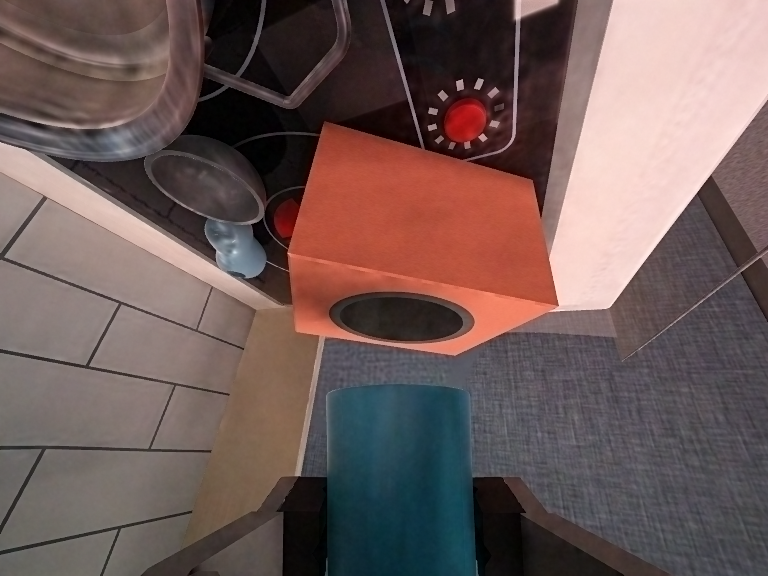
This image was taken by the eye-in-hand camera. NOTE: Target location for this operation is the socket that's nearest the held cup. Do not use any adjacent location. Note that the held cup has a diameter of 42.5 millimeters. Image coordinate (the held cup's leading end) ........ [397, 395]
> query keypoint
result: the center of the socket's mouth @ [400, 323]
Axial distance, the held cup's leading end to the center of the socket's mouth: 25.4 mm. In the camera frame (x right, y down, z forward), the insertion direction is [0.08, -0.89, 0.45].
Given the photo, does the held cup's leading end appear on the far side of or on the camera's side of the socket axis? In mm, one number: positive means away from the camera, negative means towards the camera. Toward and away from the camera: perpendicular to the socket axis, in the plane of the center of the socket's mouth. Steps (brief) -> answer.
Leading end at [397, 395], socket at [400, 323]
Gap along the axis ≈ 25.4 mm
Pushed straight in, it lands at [401, 317]
Its miss has a component of 5.7 px towards the camera
Scale that way ≈ 1.0 px/mm
Offset = 5.7 / 1.0 = 5.7 mm
Answer: -5.7

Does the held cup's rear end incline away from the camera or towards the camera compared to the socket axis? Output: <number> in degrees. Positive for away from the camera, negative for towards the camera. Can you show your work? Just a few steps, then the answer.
Leading end at [397, 395]
30 mm back along its center line: [400, 520]
If it were straight, that would be at [390, 519]
The difference has a component of 0.5 px towards the camera
At about 1.04 px/mm, that's 0.5 / 1.04 = 0.5 mm
Its rear end leans asin(0.5 / 30) = 1° that way, so its leading end points away from the camera
Answer: -1

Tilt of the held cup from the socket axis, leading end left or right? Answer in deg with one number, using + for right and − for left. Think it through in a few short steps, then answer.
Leading end at [397, 395]
30 mm back along its center line: [400, 520]
If it were straight, that would be at [390, 519]
The difference has a component of 9.9 px right
At about 3.93 px/mm, that's 9.9 / 3.93 = 2.5 mm
Its rear end leans asin(2.5 / 30) = 5° that way, so its leading end points left
Answer: -5

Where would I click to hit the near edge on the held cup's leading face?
[398, 383]

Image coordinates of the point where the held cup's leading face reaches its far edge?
[396, 403]

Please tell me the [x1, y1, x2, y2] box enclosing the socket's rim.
[340, 297, 463, 341]

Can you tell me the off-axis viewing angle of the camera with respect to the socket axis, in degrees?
70 deg

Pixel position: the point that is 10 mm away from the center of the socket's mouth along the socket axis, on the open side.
[398, 350]

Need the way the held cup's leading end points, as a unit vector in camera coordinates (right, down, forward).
[0.00, -0.88, 0.47]

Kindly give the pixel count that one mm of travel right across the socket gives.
2.8
